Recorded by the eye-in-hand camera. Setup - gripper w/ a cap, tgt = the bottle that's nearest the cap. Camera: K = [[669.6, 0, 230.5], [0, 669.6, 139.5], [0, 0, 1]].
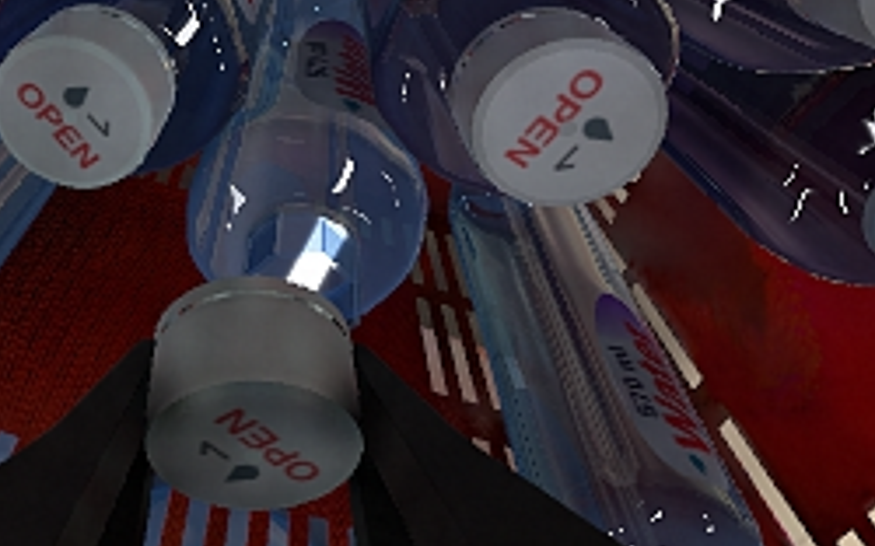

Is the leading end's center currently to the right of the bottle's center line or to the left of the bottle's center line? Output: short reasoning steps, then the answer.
Leading end at (251, 344), bottle at (299, 301)
Gap along the axis ≈ 26.9 mm
Pushed straight on, it lands at (264, 249)
Its miss has a component of 39.7 px to the left
Scale that way ≈ 4.9 px/mm
Offset = 39.7 / 4.9 = 8.1 mm
Final answer: left
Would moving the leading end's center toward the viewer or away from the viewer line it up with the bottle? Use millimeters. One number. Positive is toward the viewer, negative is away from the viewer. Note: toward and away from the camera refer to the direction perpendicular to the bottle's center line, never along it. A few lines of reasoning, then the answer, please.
Leading end at (251, 344), bottle at (299, 301)
Gap along the axis ≈ 26.9 mm
Pushed straight on, it lands at (264, 249)
Its miss has a component of 48.1 px toward the viewer
Scale that way ≈ 3.94 px/mm
Offset = 48.1 / 3.94 = 12.2 mm
Final answer: -12.2
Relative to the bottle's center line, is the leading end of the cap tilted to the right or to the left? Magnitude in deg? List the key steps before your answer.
Leading end at (251, 344)
10 mm back along its center line: (252, 396)
If it were straight, that would be at (245, 391)
The difference has a component of 7.3 px to the right
At about 6.56 px/mm, that's 7.3 / 6.56 = 1.1 mm
Its back end leans asin(1.1 / 10) = 6° that way, so its leading end points to the left
Final answer: left, 6°
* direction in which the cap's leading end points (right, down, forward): [0.01, -0.54, 0.84]
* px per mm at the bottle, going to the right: 4.8
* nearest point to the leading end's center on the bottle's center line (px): (295, 403)
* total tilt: 9°
